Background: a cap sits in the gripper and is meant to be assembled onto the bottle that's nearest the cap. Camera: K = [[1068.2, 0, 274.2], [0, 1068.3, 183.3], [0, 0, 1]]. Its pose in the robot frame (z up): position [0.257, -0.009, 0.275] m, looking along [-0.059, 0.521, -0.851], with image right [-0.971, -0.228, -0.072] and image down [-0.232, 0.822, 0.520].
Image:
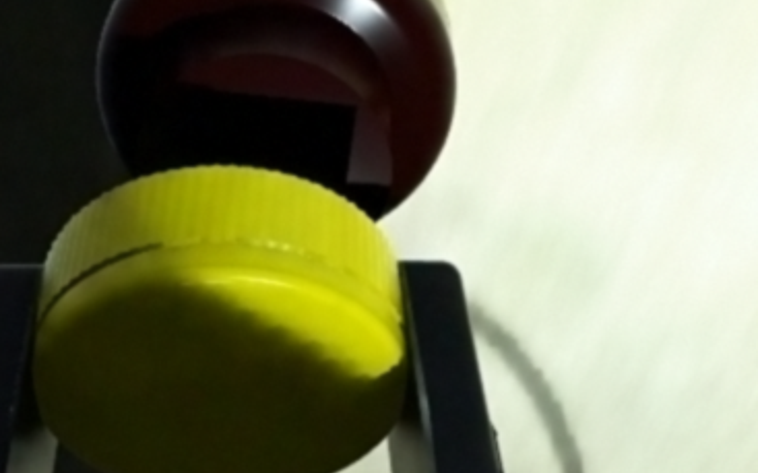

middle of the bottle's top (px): (262, 171)
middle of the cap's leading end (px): (223, 294)
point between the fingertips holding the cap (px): (224, 308)
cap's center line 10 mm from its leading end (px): (221, 366)
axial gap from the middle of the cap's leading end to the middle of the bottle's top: 17.7 mm
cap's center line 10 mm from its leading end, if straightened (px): (212, 352)
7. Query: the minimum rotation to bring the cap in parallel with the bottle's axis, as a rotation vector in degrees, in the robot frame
[10, 8, 0]
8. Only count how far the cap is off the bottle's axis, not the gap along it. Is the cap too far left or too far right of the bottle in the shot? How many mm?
Left, 2.1 mm
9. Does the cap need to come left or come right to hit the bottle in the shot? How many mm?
Right, 2.1 mm
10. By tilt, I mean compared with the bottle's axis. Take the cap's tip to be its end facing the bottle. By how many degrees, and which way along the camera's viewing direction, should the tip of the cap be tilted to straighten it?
11° away from the camera
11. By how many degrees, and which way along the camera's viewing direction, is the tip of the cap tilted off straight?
11° toward the camera
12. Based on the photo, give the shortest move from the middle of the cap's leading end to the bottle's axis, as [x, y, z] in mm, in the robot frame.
[-1.6, -6.3, 0.0]
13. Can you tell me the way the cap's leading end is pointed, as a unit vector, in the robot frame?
[0.14, -0.18, -0.97]
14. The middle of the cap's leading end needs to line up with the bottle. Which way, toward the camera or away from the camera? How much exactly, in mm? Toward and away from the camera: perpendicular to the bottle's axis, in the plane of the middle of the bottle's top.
toward, 6.2 mm
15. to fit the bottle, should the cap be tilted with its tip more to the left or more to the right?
right
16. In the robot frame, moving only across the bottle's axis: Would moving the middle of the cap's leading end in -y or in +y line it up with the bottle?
-y
